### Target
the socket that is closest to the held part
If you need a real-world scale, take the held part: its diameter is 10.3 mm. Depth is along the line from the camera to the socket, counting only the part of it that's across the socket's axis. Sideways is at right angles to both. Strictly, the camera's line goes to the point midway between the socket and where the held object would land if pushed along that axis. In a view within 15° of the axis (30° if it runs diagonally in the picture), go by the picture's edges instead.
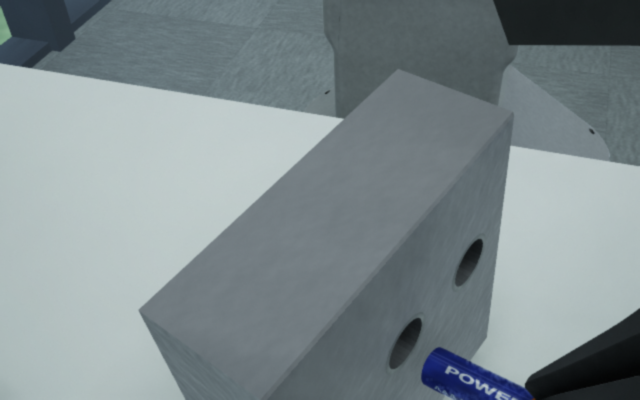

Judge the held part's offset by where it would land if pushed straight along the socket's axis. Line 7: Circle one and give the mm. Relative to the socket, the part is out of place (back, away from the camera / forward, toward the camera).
Back, away from the camera, 3.2 mm
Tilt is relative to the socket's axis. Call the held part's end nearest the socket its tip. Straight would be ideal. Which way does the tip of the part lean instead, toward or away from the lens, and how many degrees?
Away from the lens, 11°
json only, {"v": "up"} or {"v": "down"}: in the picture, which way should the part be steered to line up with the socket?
{"v": "up"}
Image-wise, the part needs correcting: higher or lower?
Higher
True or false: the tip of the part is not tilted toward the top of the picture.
True
